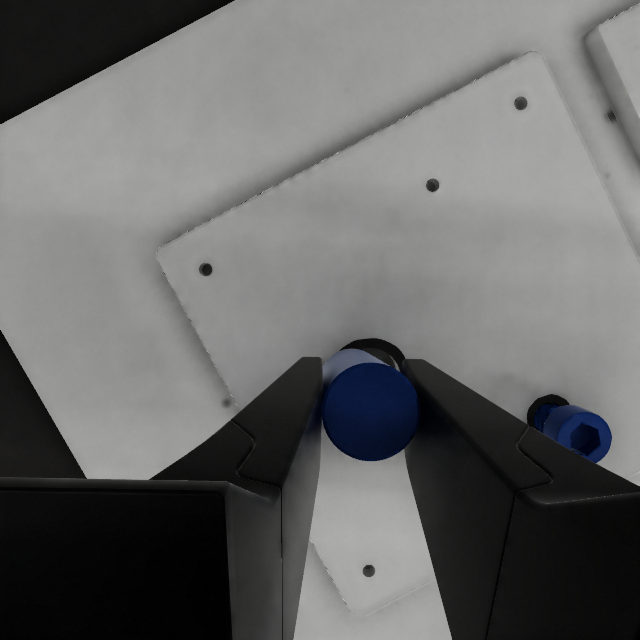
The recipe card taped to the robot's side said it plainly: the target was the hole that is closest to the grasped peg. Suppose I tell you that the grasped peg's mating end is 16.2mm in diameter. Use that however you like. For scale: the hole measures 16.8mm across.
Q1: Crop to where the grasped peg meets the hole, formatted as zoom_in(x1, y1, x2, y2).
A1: zoom_in(230, 330, 420, 520)
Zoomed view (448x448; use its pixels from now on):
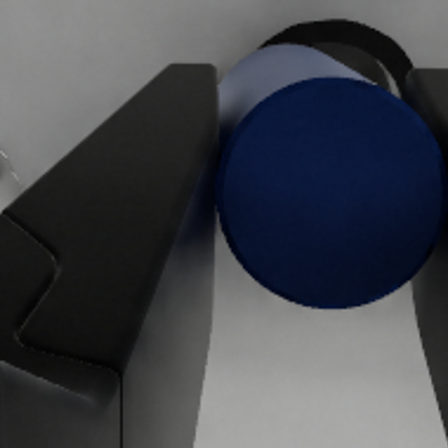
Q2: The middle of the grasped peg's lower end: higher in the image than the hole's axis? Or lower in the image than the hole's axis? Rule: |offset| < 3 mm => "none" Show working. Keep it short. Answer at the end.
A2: Leading end at (286, 119), hole at (327, 119)
Gap along the axis ≈ 4.2 mm
Pushed straight in, it lands at (283, 112)
Its miss has a component of 7.2 px up in the image
Scale that way ≈ 9.0 px/mm
Offset = 7.2 / 9.0 = 0.8 mm
So: none
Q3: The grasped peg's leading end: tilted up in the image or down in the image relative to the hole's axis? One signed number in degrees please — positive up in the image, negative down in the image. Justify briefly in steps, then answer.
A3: Leading end at (286, 119)
30 mm back along its center line: (309, 154)
If it were straight, that would be at (318, 183)
The difference has a component of 28.7 px up in the image
At about 11.74 px/mm, that's 28.7 / 11.74 = 2.4 mm
Its rear end leans asin(2.4 / 30) = 5° that way, so its leading end points down in the image
So: -5
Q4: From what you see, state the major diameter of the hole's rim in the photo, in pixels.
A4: 156 px
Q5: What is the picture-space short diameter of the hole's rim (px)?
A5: 151 px
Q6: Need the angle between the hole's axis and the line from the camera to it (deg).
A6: 12°
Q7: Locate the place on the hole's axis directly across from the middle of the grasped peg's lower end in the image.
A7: (331, 126)
